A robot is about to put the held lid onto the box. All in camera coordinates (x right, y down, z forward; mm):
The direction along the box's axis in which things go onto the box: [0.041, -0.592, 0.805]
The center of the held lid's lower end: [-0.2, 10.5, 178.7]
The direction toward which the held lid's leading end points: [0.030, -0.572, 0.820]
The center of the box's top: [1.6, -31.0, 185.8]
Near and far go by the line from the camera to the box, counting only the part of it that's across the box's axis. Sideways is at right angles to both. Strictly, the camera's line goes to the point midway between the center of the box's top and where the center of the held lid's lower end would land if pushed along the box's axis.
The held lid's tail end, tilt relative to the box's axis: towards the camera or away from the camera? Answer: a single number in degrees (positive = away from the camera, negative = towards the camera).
-1.4
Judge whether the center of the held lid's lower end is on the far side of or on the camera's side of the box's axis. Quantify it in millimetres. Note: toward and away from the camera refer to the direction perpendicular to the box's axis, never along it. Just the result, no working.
Far side, 29.2 mm
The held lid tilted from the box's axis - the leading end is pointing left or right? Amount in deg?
Left, 0.5 degrees
